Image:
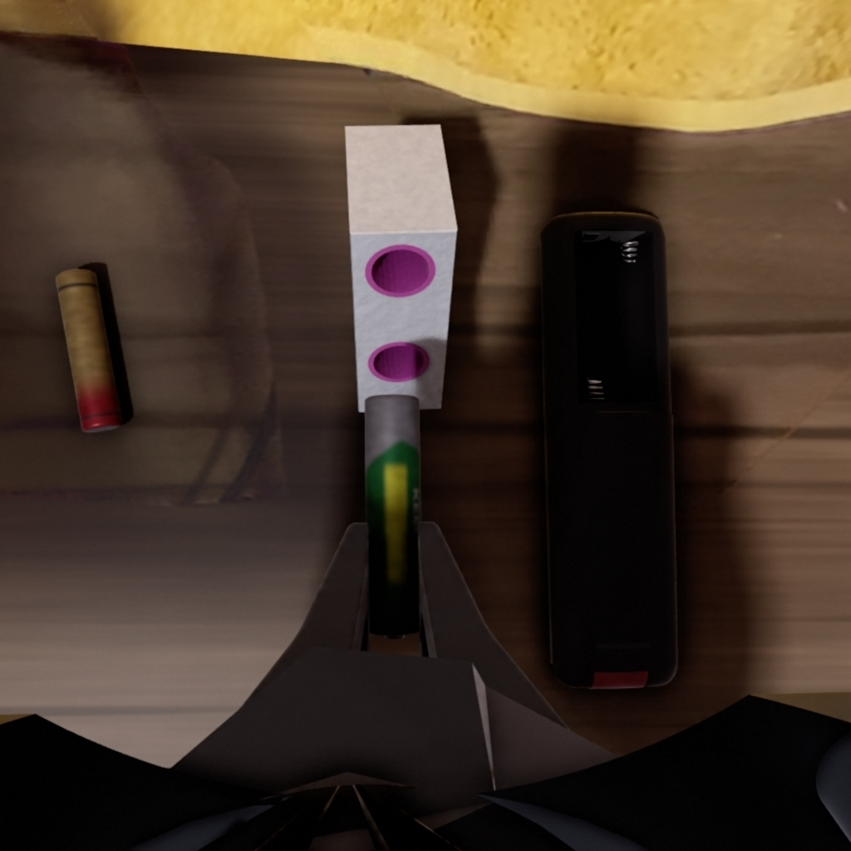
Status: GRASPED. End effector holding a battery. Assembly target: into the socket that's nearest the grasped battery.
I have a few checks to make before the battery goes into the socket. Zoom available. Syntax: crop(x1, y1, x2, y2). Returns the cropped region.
crop(180, 200, 600, 620)
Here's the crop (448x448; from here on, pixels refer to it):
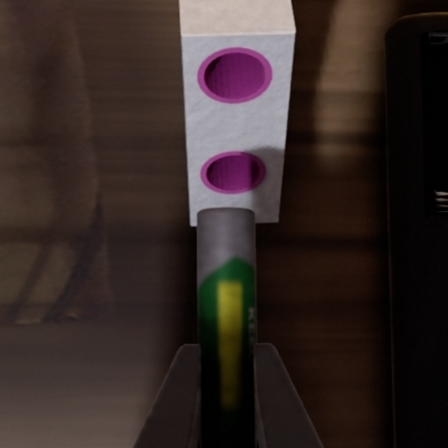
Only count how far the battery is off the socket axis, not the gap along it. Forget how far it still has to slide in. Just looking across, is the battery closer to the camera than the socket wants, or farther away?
farther away
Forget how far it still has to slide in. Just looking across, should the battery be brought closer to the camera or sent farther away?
closer
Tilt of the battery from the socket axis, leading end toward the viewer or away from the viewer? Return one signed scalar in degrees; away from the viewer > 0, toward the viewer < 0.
-31
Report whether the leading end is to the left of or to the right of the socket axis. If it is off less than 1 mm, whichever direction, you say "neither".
Left
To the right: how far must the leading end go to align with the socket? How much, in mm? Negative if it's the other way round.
3.8
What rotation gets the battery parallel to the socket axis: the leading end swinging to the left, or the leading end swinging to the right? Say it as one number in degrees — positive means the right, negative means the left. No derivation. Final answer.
-4
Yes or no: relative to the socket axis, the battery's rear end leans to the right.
No
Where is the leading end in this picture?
(225, 209)
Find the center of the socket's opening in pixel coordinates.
(234, 76)
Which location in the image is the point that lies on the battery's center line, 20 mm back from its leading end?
(227, 324)
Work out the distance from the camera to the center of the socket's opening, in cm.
16.3 cm
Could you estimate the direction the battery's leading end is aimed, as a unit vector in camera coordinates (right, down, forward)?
[-0.02, -1.00, 0.09]
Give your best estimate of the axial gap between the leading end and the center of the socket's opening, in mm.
28.0
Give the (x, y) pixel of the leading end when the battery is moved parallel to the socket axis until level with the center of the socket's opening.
(217, 97)
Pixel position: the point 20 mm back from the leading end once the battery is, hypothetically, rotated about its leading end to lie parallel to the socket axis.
(233, 306)
